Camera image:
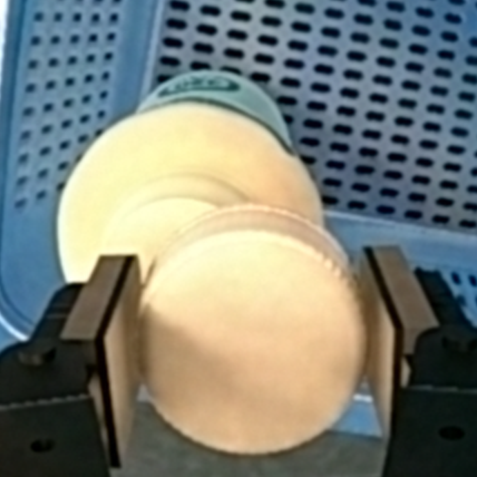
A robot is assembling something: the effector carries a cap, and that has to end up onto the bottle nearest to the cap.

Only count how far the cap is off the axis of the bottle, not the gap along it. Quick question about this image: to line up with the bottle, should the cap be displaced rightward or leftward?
It should be displaced leftward.
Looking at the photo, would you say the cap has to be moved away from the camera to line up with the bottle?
Yes
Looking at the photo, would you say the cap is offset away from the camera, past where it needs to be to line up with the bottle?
No
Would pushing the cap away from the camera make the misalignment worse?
No
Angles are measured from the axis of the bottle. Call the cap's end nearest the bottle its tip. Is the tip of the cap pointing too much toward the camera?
No
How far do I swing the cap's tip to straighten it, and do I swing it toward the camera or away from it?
2°, toward the camera
